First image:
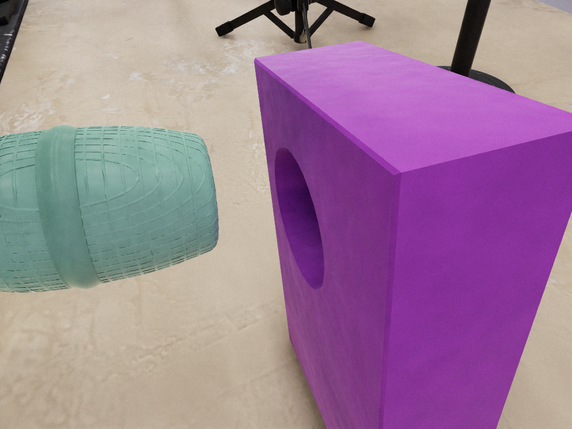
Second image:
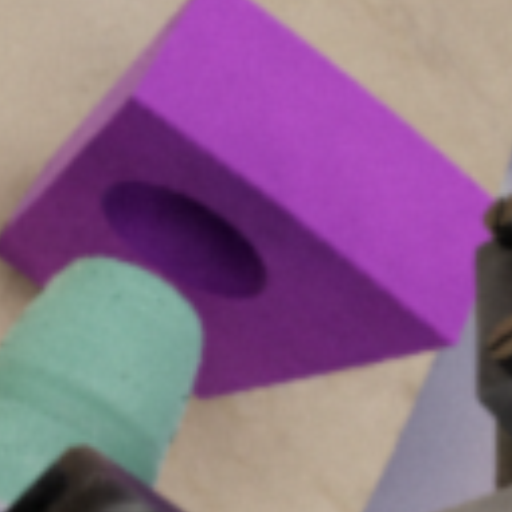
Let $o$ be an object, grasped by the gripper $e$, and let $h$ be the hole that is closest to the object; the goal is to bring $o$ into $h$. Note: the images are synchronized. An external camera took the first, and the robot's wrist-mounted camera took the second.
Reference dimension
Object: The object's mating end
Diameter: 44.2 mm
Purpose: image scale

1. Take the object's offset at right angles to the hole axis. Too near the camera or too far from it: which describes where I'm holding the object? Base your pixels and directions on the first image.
Too near the camera.
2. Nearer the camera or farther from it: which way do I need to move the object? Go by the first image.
Farther from it.
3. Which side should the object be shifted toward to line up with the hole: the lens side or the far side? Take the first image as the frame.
the far side
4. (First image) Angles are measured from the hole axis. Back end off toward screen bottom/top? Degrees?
Toward screen top, 5.9°
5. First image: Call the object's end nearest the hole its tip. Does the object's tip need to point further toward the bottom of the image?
No
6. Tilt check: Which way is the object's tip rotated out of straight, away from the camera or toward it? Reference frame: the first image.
The tip is rotated 4.2° away from the camera.
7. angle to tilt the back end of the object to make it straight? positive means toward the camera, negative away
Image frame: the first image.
-4.2°
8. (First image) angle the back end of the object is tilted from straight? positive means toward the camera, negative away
+4.2°
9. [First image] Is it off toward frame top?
Yes
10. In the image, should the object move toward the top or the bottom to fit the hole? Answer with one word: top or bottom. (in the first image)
bottom
